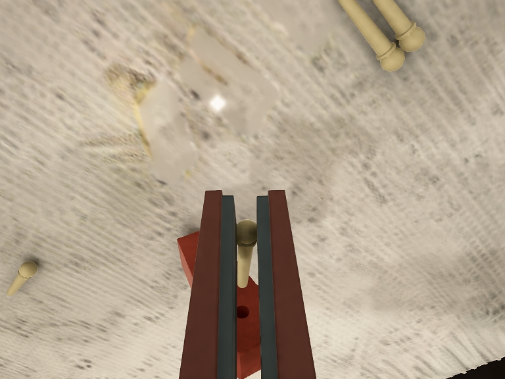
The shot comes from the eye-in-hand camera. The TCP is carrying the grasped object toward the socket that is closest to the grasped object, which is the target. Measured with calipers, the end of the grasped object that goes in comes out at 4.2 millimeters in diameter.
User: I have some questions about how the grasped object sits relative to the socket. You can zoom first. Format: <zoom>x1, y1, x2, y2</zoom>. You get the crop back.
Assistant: <zoom>130, 200, 290, 360</zoom>
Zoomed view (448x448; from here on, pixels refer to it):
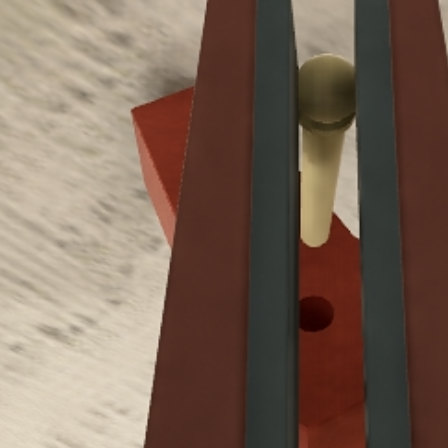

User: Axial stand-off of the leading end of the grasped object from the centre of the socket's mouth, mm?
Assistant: 7.1 mm

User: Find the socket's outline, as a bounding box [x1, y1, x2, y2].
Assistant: [292, 295, 334, 332]

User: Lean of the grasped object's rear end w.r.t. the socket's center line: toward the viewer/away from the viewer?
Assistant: toward

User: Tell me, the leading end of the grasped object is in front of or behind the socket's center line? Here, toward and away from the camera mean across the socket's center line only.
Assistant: behind

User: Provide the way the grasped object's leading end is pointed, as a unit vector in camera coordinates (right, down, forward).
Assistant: [-0.07, 0.76, 0.65]

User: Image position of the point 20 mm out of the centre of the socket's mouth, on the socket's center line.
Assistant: [307, 203]

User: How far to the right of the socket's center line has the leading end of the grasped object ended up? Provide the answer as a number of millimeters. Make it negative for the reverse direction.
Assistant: 0.6

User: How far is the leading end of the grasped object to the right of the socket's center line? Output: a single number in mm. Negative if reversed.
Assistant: 0.6

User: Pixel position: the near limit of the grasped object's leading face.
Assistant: [314, 251]

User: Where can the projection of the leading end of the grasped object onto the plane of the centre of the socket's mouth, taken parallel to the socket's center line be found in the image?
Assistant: [315, 275]

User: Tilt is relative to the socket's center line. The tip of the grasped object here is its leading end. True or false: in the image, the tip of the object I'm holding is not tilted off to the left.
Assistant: False

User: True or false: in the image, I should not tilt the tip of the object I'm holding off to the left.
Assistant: True

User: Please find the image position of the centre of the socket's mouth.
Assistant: [313, 313]

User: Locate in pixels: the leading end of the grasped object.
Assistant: [314, 238]

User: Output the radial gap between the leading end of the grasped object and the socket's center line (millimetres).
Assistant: 5.6 mm
